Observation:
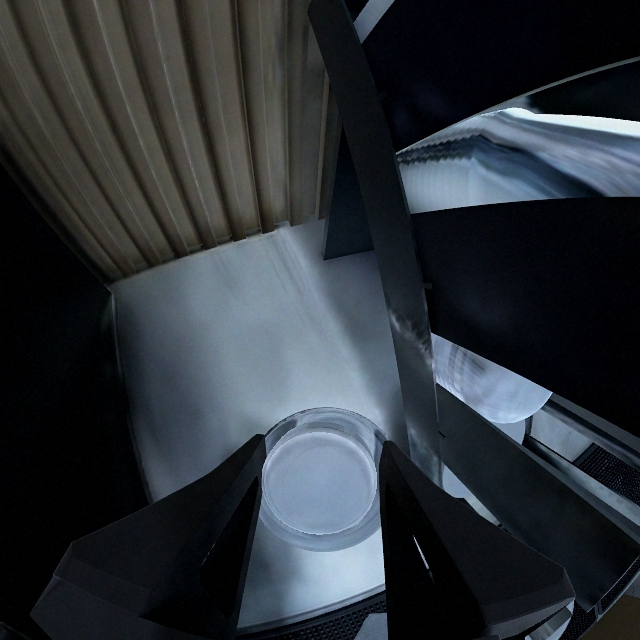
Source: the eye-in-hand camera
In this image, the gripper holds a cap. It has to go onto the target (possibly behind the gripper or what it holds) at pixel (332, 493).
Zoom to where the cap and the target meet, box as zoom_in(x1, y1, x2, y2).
zoom_in(220, 370, 430, 580)
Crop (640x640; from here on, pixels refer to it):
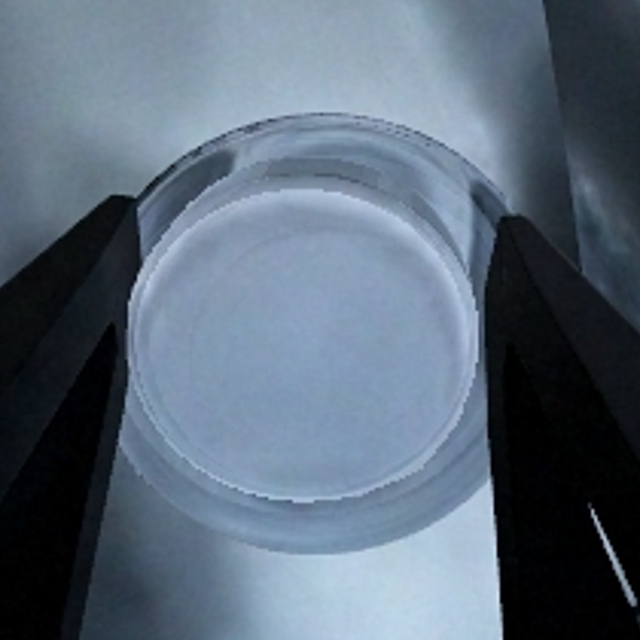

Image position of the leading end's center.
(309,312)

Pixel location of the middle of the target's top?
(342,376)

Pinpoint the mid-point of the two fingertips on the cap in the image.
(315,248)

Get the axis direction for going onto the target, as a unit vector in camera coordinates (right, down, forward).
[-0.06, 0.39, 0.92]

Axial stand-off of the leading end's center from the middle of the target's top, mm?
Can't tell exactly when looking along the axis: probably 7 to 22 mm. A look from the side would settle it.

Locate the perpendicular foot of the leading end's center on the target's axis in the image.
(350,387)

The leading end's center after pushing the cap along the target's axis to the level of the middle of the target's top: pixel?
(304,307)

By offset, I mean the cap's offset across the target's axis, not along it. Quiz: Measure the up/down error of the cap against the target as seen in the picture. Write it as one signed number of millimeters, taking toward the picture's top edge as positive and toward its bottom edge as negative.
+10 mm

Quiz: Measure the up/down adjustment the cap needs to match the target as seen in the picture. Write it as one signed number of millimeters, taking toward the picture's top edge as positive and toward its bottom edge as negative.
-10 mm

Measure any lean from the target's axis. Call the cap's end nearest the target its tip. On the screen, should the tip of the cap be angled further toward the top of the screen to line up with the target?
No

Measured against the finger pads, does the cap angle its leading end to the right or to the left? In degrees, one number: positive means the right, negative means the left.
-1

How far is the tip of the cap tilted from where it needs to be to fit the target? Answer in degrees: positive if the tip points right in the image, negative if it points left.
+3°

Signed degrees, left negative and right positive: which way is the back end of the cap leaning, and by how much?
-3°
